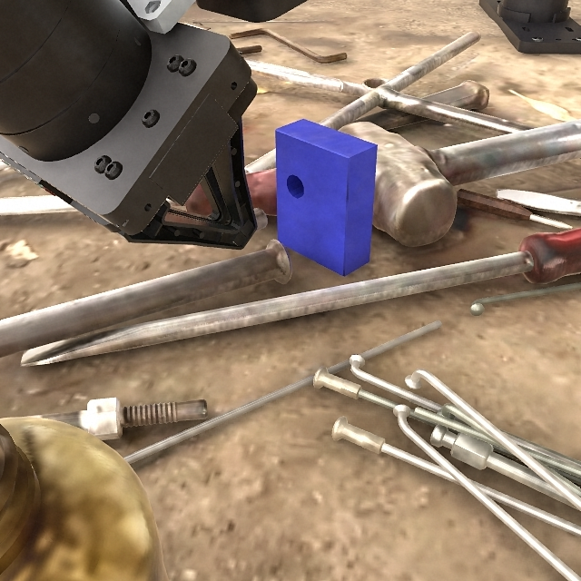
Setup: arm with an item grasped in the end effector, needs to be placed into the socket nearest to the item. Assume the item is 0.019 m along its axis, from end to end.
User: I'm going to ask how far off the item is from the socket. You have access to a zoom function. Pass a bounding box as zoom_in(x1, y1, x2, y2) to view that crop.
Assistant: zoom_in(230, 150, 330, 250)
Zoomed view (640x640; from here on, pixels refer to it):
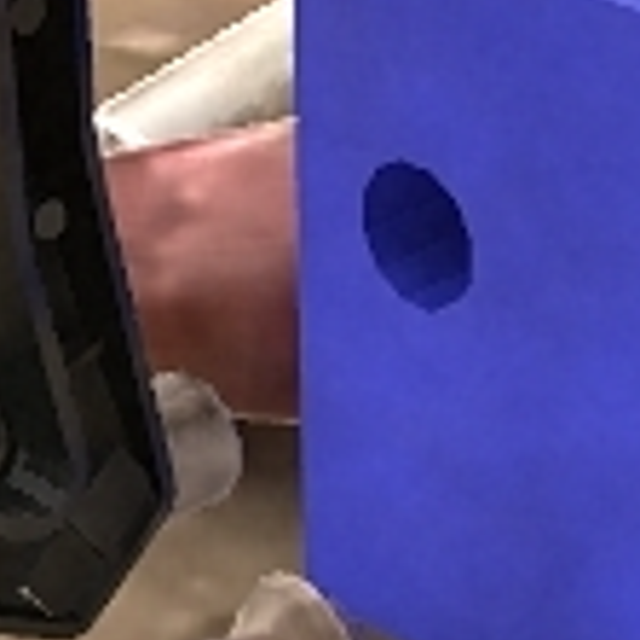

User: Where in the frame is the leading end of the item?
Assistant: (200, 433)

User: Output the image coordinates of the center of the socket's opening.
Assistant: (416, 236)

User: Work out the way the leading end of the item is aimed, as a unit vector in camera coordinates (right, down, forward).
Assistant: [0.72, -0.40, 0.57]

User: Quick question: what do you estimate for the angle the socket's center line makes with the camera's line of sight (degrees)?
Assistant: 51

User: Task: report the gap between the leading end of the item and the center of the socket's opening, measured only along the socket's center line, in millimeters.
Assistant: 24.5

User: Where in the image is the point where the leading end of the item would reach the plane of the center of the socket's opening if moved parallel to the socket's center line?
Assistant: (436, 320)
